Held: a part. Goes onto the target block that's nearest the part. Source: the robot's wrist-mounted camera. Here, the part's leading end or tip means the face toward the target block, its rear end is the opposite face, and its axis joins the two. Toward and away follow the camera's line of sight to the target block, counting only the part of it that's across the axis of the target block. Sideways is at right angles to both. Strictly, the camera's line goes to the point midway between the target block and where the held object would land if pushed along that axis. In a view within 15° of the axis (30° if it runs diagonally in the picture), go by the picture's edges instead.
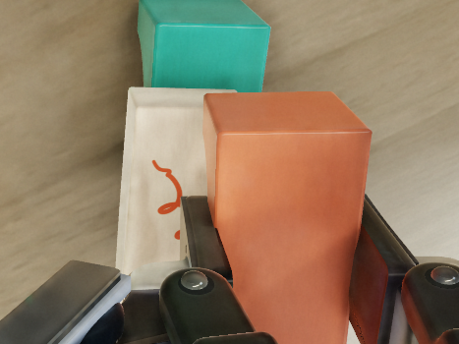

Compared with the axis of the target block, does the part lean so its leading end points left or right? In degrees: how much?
Right, 4°

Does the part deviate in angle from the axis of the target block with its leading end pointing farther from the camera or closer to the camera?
Farther

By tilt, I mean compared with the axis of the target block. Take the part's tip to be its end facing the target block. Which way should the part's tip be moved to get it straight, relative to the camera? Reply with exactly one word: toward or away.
toward

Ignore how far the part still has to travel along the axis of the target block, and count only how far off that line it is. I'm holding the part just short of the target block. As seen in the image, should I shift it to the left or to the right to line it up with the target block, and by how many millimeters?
To the left, 18.3 mm

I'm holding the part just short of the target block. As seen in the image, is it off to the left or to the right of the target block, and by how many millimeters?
To the right, 18.3 mm

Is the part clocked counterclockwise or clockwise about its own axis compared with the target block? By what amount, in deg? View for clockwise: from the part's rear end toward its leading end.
Counterclockwise, 4°

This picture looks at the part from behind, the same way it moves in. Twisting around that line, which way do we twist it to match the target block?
Clockwise.

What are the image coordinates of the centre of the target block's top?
(182, 218)

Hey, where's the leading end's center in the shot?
(261, 212)

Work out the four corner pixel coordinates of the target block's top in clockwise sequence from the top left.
(135, 106), (253, 108), (221, 311), (118, 314)

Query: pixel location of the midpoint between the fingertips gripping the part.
(268, 232)

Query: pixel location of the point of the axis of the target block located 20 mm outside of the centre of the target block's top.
(198, 260)

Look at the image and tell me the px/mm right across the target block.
3.9

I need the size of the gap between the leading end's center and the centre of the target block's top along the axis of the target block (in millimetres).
12.9 mm

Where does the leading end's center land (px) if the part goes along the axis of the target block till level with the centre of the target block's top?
(246, 188)

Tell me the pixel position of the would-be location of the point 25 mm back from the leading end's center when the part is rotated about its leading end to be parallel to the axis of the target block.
(295, 269)
